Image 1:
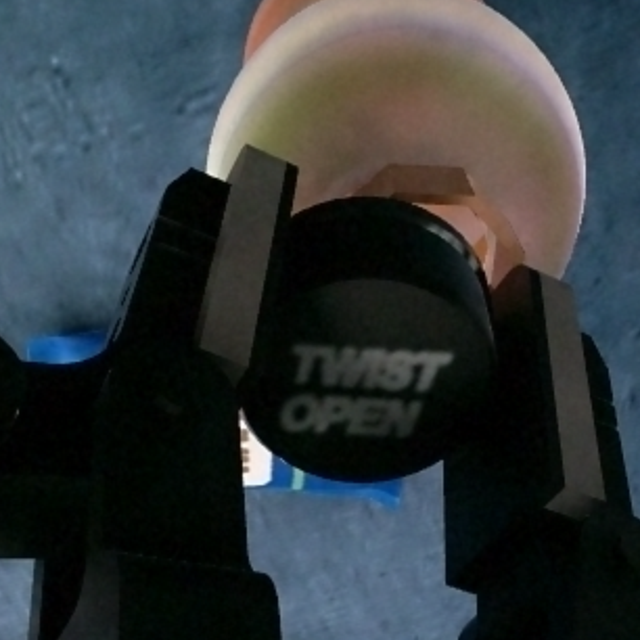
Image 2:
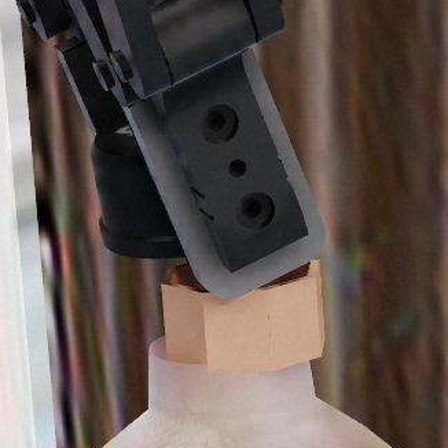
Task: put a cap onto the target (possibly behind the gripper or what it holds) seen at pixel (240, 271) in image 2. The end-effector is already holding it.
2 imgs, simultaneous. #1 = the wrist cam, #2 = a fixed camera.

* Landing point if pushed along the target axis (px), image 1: (359, 289)
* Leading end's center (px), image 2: (198, 222)
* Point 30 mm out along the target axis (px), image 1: (453, 387)

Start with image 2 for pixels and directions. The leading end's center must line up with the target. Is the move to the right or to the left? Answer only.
Right

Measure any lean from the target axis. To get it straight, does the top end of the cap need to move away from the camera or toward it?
Away
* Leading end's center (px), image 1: (362, 311)
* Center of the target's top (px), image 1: (426, 285)

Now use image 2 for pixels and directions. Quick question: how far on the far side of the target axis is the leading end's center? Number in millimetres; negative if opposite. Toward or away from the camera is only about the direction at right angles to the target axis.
6

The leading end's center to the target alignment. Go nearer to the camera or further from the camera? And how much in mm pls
6 mm nearer

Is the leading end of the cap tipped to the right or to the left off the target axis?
Right
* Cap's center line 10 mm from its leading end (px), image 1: (365, 355)
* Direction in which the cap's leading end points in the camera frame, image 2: [0.19, 0.93, 0.31]
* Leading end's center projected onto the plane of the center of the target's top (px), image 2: (201, 265)
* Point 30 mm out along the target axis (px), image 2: (228, 94)
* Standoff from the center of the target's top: 7 mm
